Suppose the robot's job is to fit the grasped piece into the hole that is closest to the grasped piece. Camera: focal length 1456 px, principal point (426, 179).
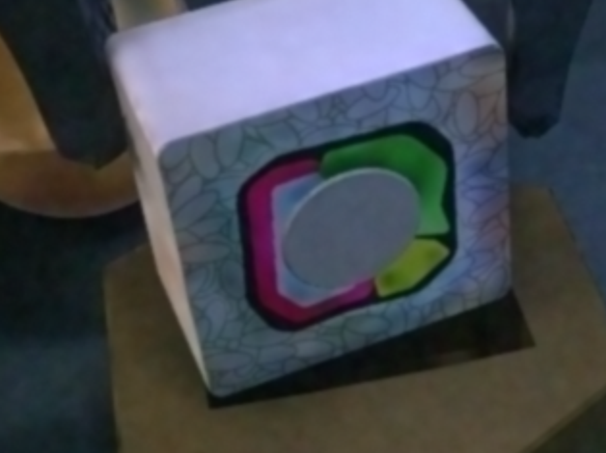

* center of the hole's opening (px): (356, 312)
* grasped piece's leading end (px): (333, 288)
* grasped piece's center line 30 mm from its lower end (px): (306, 87)
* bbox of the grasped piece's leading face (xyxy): [160, 190, 511, 401]
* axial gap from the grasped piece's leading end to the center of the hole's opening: 0.43 cm
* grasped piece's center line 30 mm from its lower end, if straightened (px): (312, 81)
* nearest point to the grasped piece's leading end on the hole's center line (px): (354, 286)
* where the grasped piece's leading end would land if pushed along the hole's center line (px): (336, 314)

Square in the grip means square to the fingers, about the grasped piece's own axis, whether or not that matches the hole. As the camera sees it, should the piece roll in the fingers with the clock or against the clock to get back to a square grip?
with the clock

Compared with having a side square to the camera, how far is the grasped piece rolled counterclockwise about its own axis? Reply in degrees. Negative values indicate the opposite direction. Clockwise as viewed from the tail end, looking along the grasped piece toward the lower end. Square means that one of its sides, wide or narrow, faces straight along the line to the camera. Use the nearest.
15

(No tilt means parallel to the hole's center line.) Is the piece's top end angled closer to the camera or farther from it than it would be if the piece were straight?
It's angled closer to the camera.

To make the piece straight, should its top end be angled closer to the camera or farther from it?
It should be angled farther from the camera.

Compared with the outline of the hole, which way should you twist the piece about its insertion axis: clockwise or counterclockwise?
Twist it clockwise.

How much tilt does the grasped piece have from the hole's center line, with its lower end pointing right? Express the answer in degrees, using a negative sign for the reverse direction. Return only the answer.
1
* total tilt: 2 deg
